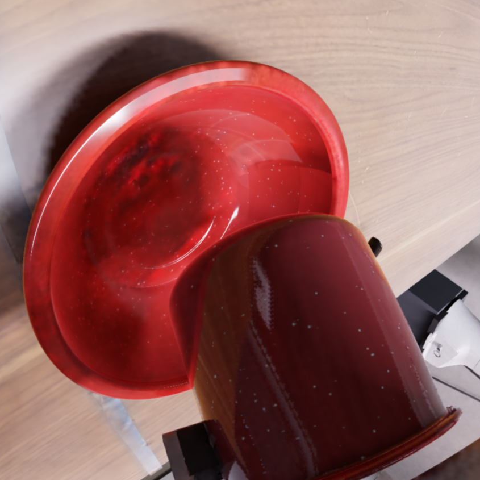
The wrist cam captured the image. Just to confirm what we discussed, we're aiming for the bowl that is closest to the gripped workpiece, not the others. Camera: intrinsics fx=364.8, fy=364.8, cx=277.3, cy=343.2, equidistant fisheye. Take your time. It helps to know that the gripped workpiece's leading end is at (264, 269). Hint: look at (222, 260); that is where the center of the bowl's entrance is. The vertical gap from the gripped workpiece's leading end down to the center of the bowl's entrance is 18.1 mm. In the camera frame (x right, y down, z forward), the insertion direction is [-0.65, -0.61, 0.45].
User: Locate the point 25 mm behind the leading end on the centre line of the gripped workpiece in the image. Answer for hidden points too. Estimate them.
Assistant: (286, 325)
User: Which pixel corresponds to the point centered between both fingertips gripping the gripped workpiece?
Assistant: (208, 422)
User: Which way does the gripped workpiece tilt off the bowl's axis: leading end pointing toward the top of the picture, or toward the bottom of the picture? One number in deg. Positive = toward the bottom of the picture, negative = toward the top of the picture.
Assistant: -26
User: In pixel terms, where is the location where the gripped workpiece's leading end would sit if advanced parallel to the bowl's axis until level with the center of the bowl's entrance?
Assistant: (237, 248)
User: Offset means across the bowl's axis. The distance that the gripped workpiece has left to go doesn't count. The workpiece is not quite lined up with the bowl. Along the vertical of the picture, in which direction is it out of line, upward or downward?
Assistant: Upward
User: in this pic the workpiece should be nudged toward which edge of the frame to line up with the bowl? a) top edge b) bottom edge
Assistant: b
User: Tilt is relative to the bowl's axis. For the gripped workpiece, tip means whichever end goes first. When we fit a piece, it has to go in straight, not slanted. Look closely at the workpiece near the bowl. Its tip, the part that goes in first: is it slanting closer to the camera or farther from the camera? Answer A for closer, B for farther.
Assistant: A
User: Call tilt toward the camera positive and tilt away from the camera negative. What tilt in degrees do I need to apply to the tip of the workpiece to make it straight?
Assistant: -9°
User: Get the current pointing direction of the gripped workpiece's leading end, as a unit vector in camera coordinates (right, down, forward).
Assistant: [-0.35, -0.91, 0.23]
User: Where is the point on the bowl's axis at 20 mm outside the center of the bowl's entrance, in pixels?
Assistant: (251, 285)
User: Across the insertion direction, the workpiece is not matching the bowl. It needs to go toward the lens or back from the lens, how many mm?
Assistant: Toward the lens, 2.2 mm.
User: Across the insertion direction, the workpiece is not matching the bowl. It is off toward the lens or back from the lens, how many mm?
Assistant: Back from the lens, 2.2 mm.
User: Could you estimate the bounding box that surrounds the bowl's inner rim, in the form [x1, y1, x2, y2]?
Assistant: [50, 85, 340, 388]
